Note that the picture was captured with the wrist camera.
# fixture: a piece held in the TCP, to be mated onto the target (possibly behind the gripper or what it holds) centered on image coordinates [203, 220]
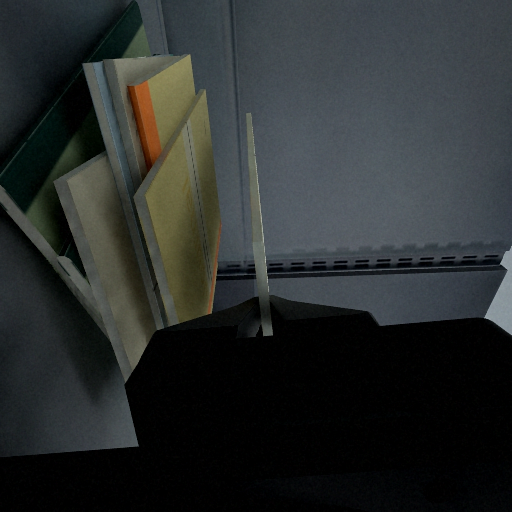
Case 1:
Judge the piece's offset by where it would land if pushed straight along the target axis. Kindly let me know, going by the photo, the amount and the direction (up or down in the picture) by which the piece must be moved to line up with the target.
Up, 13.0 mm

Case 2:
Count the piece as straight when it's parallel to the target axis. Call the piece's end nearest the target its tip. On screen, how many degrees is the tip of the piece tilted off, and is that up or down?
3°, down
